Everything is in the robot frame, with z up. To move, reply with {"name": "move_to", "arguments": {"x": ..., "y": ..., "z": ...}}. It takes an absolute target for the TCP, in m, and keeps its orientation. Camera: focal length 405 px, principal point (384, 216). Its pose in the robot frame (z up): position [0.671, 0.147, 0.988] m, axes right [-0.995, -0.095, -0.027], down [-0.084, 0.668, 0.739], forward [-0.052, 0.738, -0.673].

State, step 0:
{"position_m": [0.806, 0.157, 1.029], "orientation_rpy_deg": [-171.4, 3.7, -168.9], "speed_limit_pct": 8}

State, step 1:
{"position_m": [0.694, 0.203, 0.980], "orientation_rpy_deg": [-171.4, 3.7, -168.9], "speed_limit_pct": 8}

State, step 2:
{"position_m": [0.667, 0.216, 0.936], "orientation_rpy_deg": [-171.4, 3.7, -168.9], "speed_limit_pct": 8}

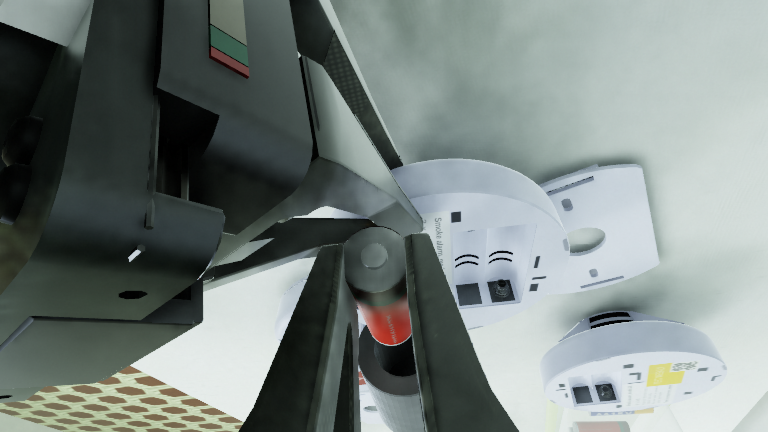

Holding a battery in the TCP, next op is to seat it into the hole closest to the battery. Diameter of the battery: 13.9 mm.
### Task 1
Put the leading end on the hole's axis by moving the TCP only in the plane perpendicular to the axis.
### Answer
{"name": "move_to", "arguments": {"x": 0.664, "y": 0.215, "z": 0.940}}
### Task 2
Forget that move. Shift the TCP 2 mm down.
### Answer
{"name": "move_to", "arguments": {"x": 0.667, "y": 0.216, "z": 0.934}}
